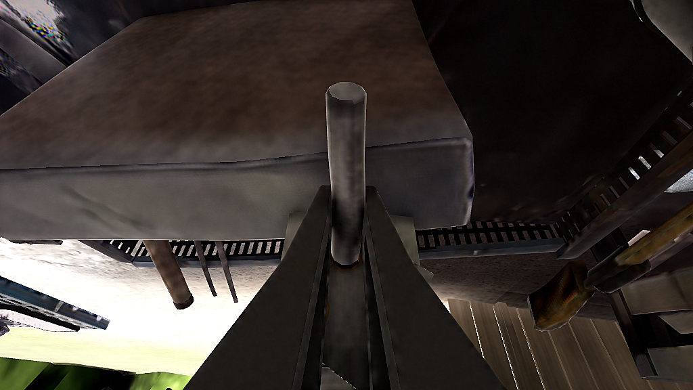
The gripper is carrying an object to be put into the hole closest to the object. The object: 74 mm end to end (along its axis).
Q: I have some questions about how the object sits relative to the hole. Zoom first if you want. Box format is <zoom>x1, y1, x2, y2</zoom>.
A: <zoom>300, 180, 400, 280</zoom>
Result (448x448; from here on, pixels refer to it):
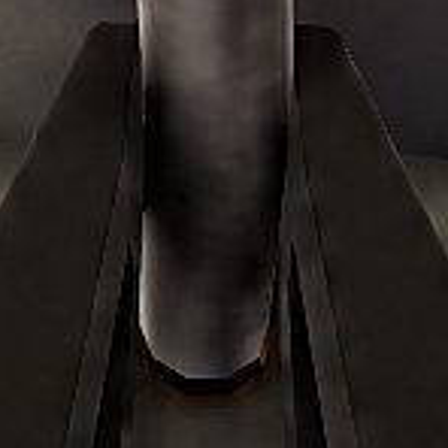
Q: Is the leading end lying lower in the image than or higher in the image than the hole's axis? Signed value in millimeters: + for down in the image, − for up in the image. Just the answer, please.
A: 0.5
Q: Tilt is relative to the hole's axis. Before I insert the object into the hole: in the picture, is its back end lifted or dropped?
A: Lifted
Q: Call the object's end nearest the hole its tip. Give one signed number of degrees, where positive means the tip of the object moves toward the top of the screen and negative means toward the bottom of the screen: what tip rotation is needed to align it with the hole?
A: 10.1
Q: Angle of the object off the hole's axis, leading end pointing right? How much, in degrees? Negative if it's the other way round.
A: 0.3
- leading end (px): (204, 327)
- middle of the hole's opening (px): (204, 334)
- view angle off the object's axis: 25.4°
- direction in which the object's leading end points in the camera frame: [-0.02, 0.61, 0.80]
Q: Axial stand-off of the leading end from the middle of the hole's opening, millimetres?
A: Can't tell exactly from nearly end-on: roughly 2 to 16 mm. A look from the side would help.
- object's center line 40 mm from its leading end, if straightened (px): (216, 157)
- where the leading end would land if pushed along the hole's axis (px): (203, 340)
